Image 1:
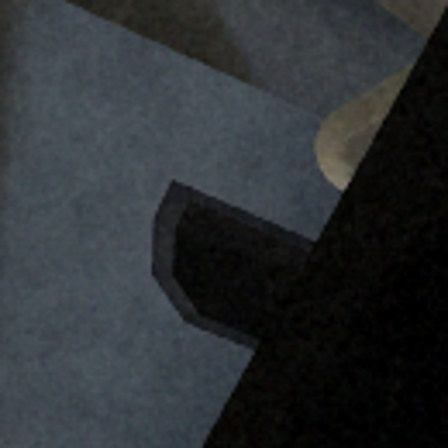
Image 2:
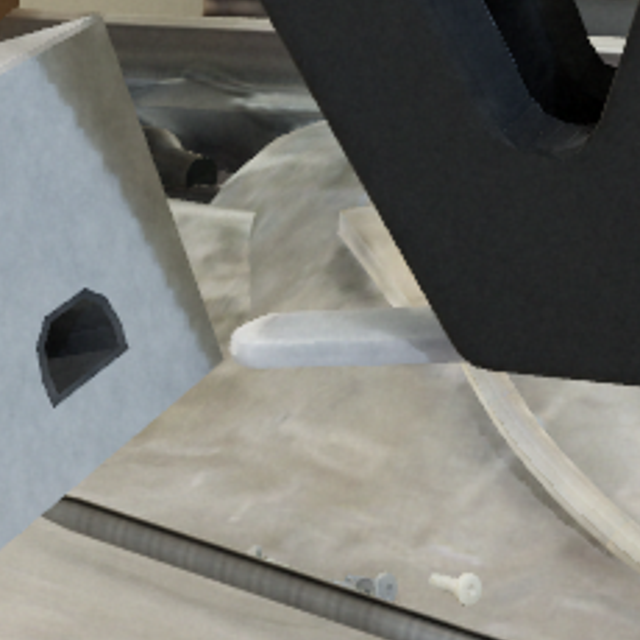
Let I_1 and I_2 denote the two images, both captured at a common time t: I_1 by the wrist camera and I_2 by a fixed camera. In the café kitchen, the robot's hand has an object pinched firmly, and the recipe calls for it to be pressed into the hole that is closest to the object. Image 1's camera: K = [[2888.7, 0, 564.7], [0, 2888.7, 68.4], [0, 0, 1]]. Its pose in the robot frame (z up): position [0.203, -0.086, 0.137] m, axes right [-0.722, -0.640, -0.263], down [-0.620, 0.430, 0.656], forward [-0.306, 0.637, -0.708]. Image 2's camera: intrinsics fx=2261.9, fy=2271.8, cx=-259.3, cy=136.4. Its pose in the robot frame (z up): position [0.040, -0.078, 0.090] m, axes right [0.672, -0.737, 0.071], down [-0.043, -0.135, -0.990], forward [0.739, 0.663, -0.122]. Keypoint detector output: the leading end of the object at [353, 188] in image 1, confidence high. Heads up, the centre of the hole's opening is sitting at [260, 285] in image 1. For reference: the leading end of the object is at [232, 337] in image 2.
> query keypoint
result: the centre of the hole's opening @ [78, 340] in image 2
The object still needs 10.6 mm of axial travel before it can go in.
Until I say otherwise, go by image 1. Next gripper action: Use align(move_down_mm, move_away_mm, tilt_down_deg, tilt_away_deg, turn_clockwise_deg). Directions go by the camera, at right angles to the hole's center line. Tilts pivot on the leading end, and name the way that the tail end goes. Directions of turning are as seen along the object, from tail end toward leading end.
align(2.7, 0.0, 6, -4, 0)
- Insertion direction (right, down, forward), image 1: [-0.52, 0.19, 0.84]
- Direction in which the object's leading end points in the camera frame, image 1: [-0.53, 0.30, 0.79]
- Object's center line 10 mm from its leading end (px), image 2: [375, 332]
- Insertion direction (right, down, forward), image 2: [-0.72, 0.20, 0.67]
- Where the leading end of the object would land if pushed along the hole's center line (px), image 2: [100, 359]
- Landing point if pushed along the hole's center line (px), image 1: [241, 226]
